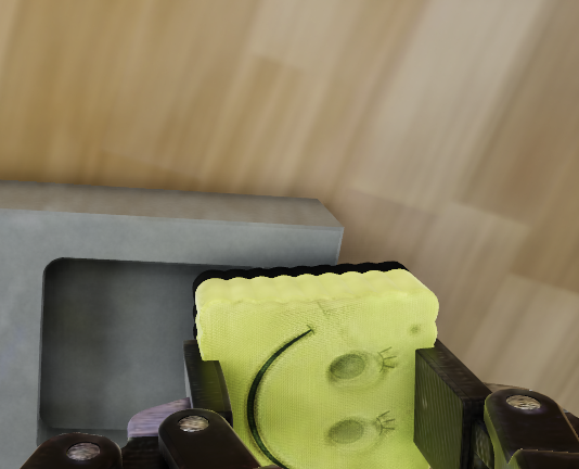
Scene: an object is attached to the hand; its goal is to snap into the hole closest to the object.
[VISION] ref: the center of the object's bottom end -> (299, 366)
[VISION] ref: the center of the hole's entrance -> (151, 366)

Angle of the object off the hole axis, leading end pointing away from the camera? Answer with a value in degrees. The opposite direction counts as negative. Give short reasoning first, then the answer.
Leading end at (299, 366)
20 mm back along its center line: (318, 406)
If it were straight, that would be at (324, 415)
The difference has a component of 10.0 px closer to the camera
At about 3.83 px/mm, that's 10.0 / 3.83 = 2.6 mm
Its tail end leans asin(2.6 / 20) = 7° that way, so its leading end points farther from the camera
So: 7

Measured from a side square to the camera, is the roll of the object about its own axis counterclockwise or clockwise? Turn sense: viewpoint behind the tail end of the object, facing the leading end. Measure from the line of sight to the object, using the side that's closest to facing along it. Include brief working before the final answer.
Across its leading end, its midline runs from (193, 371) to (404, 361)
Square to the camera, that would run from (204, 409) to (396, 321)
So it's rolled about 24° clockwise
So: Clockwise

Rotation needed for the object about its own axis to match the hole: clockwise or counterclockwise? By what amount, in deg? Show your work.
Across its leading end, its midline runs from (193, 371) to (404, 361)
Matched to the hole, that would run from (194, 359) to (402, 373)
So it's rolled about 7° counterclockwise
So: 7° clockwise

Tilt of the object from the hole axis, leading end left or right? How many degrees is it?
2° right

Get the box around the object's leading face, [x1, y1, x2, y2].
[190, 258, 408, 466]

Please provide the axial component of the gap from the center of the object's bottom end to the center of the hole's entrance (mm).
4.5

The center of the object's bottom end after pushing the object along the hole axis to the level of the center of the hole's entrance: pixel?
(294, 356)

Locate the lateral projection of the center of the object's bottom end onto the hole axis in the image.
(153, 376)
